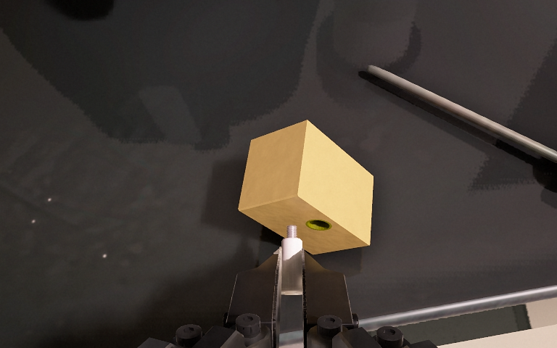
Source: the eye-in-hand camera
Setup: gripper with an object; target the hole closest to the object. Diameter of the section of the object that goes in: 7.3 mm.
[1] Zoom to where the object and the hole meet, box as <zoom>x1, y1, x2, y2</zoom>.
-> <zoom>240, 160, 370, 290</zoom>
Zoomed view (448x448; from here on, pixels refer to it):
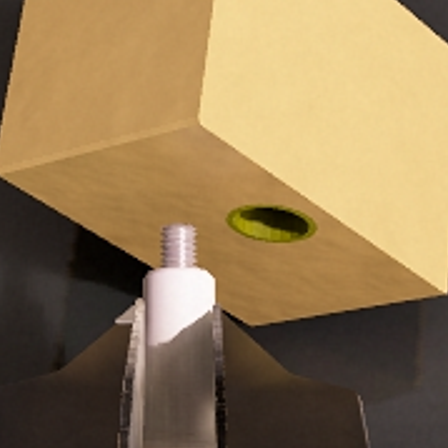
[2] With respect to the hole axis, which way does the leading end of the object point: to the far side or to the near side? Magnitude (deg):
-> 11° to the near side
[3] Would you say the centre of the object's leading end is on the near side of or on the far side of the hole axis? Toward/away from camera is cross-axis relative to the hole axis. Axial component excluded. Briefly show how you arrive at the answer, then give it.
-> Leading end at x=178, y=225, hole at x=271, y=223
Gap along the axis ≈ 4.0 mm
Pushed straight in, it lands at x=183, y=190
Its miss has a component of 22.7 px to the near side
Scale that way ≈ 3.98 px/mm
Offset = 22.7 / 3.98 = 5.7 mm
Answer: near side
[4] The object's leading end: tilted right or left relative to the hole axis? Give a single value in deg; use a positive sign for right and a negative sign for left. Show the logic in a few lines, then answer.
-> Leading end at x=178, y=225
20 mm back along its center line: x=178, y=423
If it were straight, that would be at x=153, y=413
The difference has a component of 24.9 px right
At about 10.23 px/mm, that's 24.9 / 10.23 = 2.4 mm
Its rear end leans asin(2.4 / 20) = 7° that way, so its leading end points left
Answer: -7
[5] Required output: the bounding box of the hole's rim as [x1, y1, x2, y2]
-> [233, 207, 309, 239]
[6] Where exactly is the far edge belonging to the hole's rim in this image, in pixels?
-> x=268, y=239
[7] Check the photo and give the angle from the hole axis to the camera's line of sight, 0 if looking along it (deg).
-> 66
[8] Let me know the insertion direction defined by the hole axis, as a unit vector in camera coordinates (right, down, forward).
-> [0.13, -0.87, 0.48]
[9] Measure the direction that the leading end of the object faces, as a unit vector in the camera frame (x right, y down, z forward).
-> [0.01, -0.95, 0.32]
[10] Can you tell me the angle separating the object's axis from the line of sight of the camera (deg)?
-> 77
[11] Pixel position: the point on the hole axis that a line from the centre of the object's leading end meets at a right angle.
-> x=267, y=258
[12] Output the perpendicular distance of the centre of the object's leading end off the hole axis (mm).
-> 11.1
